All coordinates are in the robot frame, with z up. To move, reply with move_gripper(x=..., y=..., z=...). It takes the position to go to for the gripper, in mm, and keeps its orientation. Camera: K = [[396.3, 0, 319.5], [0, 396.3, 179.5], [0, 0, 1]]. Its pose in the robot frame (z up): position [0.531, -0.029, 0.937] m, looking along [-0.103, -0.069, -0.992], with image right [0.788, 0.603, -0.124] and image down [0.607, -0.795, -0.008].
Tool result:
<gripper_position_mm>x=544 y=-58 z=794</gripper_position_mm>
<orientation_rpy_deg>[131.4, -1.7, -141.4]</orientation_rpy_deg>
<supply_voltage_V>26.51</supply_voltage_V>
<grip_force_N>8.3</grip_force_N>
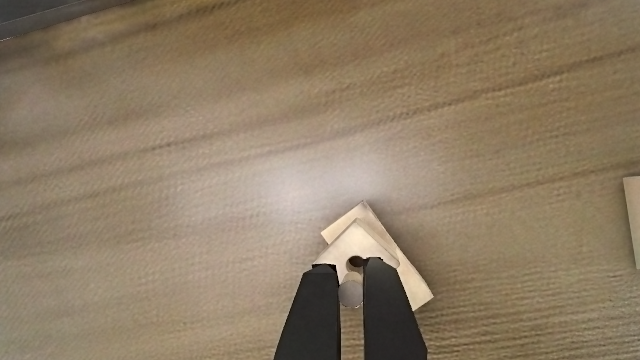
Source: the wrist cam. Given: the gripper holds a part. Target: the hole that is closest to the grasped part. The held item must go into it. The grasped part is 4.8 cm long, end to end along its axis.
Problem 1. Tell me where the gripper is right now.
x=544 y=-58 z=794

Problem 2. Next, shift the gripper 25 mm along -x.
move_gripper(x=519, y=-58, z=794)

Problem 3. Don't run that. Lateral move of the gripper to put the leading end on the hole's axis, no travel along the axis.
move_gripper(x=541, y=-52, z=794)
